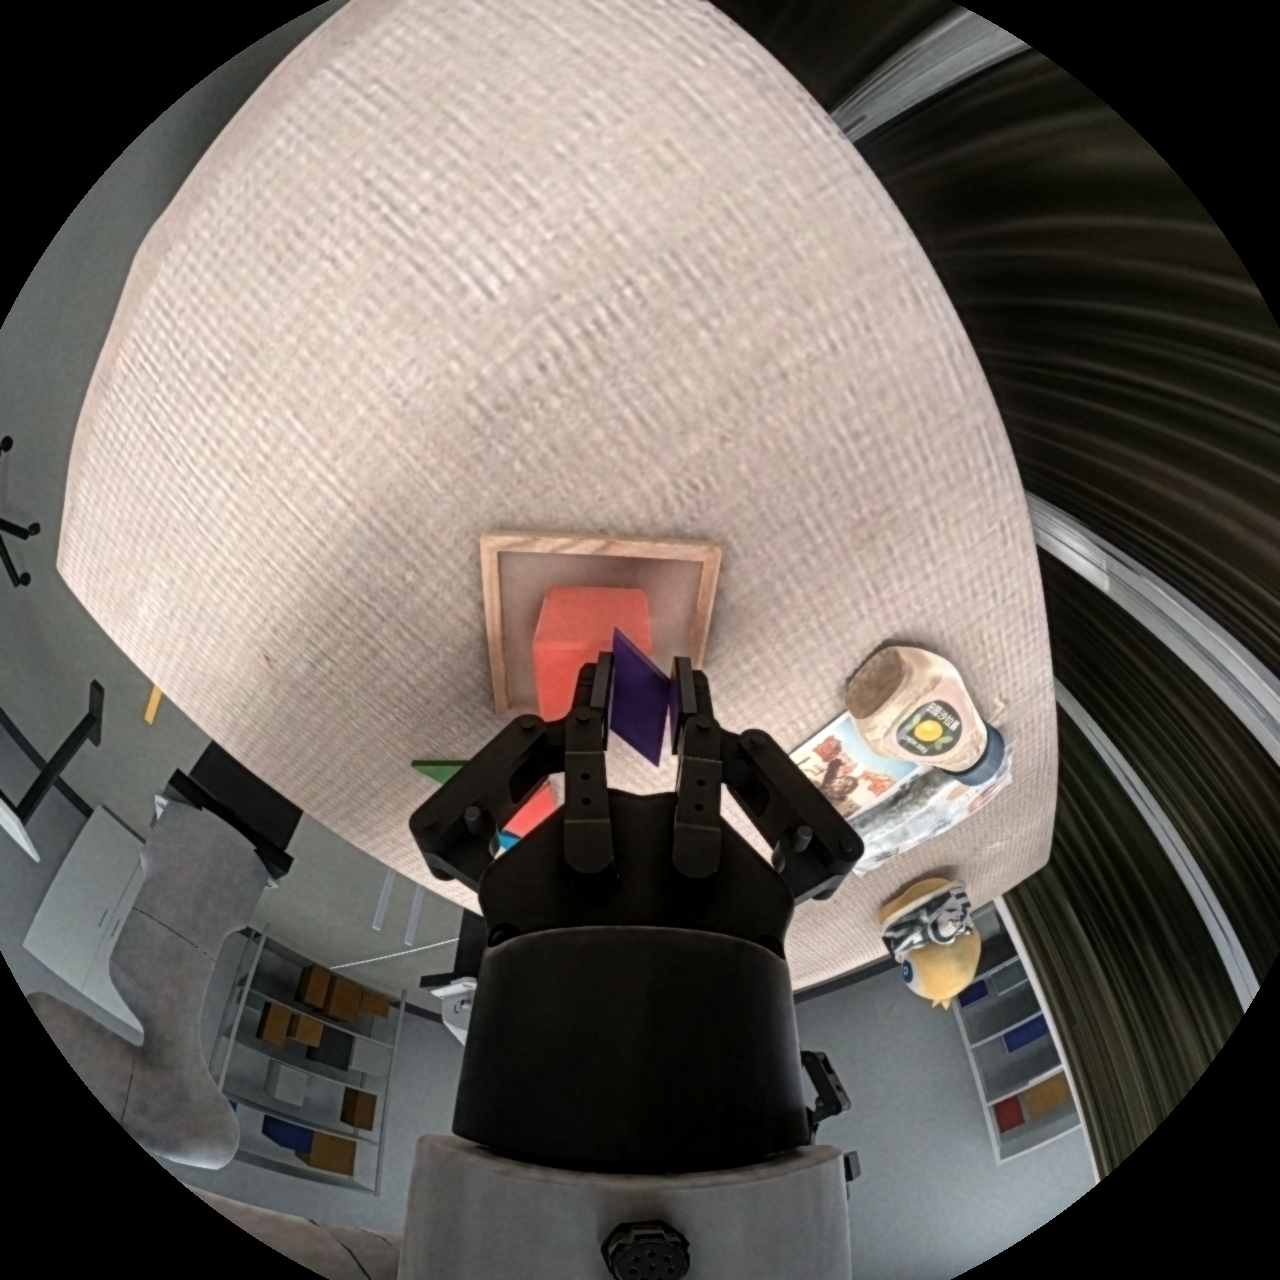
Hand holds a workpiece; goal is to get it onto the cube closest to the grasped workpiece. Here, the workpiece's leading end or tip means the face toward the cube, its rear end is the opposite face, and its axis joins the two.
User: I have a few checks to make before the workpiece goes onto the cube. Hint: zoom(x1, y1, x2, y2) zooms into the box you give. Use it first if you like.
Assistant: zoom(460, 550, 800, 890)
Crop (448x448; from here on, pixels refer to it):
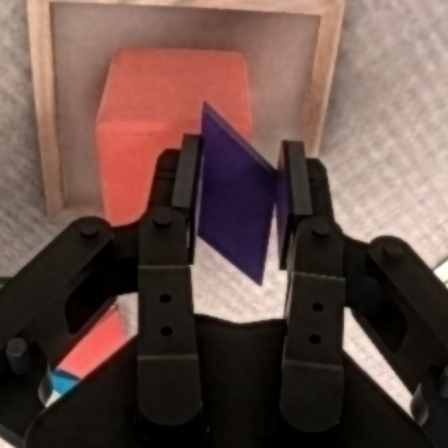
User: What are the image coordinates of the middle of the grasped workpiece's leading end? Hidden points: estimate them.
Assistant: [235, 198]
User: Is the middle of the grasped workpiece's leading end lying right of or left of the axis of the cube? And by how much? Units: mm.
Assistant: right, 21.1 mm
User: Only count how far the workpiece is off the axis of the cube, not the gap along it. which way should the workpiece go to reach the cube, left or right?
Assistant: left
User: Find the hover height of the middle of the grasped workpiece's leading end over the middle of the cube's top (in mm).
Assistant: 10.8 mm
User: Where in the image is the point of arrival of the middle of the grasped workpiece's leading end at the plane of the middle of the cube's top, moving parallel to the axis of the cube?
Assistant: [234, 178]
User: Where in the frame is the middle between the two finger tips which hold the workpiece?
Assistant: [240, 173]
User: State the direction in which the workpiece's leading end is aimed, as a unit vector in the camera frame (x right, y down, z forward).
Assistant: [0.01, -0.55, 0.83]
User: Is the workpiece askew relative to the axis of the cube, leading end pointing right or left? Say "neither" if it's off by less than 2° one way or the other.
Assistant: right
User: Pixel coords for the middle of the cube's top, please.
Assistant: [174, 186]
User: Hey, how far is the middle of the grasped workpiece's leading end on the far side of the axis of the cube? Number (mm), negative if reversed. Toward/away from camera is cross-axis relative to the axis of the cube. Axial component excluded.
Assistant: -3.8
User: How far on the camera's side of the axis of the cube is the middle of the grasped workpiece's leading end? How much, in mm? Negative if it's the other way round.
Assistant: 3.8
